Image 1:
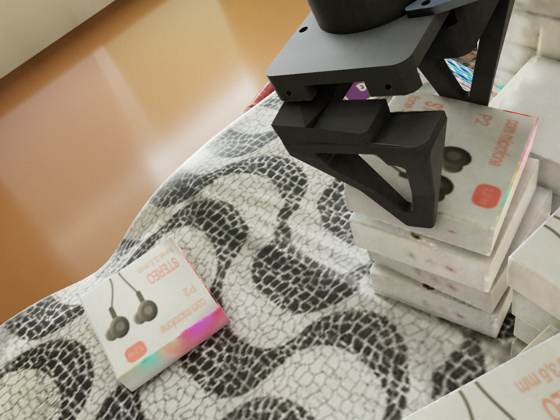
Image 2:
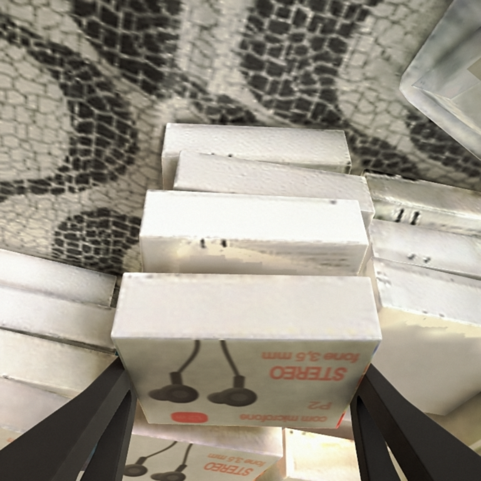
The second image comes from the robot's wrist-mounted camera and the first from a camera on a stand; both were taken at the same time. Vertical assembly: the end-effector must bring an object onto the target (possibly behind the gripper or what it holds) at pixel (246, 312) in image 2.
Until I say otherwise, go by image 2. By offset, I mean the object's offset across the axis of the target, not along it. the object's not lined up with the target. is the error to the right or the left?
to the left

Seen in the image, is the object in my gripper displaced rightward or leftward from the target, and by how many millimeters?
Leftward, 1 mm

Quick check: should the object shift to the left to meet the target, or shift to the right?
It should shift to the right.

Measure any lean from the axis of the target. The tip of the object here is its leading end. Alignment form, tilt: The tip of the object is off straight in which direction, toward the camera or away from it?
The tip is off straight by 6° toward the camera.

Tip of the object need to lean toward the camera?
No

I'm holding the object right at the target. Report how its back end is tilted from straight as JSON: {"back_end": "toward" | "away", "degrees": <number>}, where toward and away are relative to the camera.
{"back_end": "away", "degrees": 6}

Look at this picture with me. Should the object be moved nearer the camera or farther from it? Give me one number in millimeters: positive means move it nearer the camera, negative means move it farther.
-1 mm

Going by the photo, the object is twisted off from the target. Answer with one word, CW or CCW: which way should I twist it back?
CW

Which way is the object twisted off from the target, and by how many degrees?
Counterclockwise, 3°
